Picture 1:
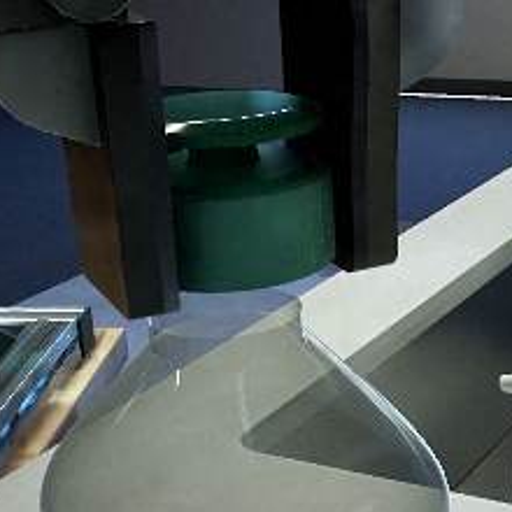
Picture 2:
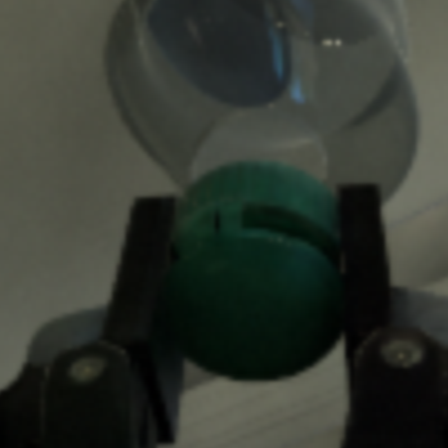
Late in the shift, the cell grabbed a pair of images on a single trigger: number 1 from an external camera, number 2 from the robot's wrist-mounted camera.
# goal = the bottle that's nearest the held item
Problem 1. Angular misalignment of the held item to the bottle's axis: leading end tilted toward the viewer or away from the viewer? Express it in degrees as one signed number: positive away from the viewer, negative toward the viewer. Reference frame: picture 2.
-1
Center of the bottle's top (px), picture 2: (259, 166)
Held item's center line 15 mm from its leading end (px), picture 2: (255, 291)

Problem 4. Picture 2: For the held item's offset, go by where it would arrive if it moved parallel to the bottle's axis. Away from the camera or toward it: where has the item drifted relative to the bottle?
Away from it

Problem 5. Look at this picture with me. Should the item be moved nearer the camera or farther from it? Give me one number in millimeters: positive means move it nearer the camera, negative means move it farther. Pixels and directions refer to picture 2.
+5.5 mm
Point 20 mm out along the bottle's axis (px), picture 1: (214, 207)
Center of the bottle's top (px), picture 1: (227, 337)
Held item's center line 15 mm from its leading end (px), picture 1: (223, 153)
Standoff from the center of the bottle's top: 0.0137 m
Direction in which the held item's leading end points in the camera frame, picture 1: [0.05, 0.89, 0.45]
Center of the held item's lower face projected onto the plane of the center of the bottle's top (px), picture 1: (240, 348)
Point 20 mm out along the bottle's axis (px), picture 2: (255, 229)
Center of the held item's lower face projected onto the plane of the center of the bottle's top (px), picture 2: (261, 193)
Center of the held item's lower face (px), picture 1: (232, 258)
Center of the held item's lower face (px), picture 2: (258, 236)

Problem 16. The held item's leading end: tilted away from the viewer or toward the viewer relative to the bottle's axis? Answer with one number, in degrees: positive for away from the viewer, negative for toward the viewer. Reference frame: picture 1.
1
